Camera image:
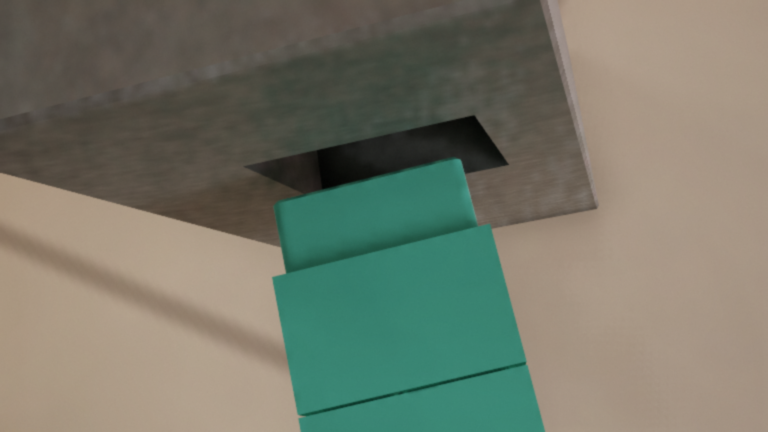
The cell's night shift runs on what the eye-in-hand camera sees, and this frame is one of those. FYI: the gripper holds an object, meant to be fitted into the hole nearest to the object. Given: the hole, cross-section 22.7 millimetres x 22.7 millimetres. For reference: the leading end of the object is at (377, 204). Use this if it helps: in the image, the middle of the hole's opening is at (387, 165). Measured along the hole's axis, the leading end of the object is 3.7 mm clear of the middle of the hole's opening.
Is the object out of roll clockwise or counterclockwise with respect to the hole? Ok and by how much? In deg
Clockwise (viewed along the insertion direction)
clockwise, 9.9°
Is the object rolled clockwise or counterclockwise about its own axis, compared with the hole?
clockwise
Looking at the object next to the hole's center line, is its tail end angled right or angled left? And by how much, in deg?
right, 4.3°
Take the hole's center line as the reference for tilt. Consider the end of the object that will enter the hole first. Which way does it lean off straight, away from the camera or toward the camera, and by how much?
Away from the camera, 5.6°
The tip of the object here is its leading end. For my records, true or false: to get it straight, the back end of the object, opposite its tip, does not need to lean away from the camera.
False
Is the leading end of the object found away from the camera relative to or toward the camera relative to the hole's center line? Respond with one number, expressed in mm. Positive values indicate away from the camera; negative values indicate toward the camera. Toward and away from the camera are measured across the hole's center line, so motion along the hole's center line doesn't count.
1.0
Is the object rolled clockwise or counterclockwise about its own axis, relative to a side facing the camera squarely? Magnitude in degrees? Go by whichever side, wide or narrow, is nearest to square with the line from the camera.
counterclockwise, 3.9°
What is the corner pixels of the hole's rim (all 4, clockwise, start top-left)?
(242, 166), (474, 115), (509, 164), (324, 202)
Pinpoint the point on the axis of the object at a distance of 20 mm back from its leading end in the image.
(420, 392)
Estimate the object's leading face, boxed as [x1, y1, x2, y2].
[270, 153, 466, 245]
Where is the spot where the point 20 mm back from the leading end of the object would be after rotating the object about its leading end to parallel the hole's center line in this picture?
(405, 395)
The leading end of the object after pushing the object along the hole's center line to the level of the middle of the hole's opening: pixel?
(372, 170)
